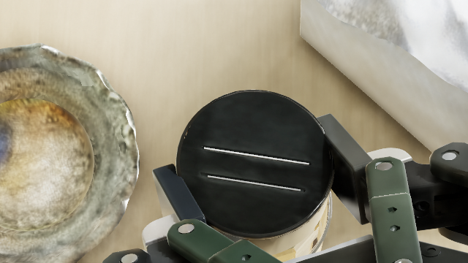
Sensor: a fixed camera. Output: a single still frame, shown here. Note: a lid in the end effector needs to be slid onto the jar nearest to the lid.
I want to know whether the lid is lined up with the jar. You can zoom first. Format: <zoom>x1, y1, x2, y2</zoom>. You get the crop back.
<zoom>90, 23, 330, 263</zoom>
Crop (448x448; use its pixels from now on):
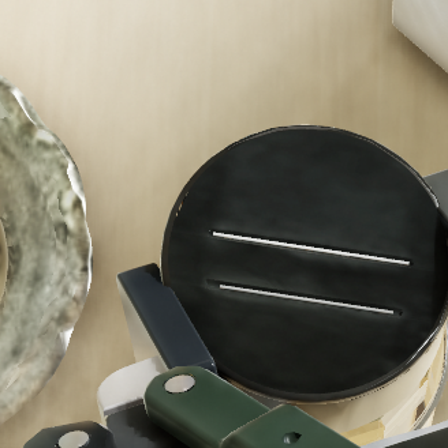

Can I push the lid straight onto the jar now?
No. Tilt the lid's top 4° left and 6° down in the image, pivoting on its lower end. Move the lid 2.2 mm right and 3.3 mm down in the image. Then guide it straight on.
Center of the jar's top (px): [314, 322]
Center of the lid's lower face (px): [302, 299]
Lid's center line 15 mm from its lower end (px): [307, 269]

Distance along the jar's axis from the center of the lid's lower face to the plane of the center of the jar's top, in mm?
Hard to tell from nearly end-on: about 0 to 35 mm. A side view would settle it.
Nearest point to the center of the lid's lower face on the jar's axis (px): [314, 317]
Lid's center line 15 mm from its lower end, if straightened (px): [301, 278]
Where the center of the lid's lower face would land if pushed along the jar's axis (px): [302, 303]
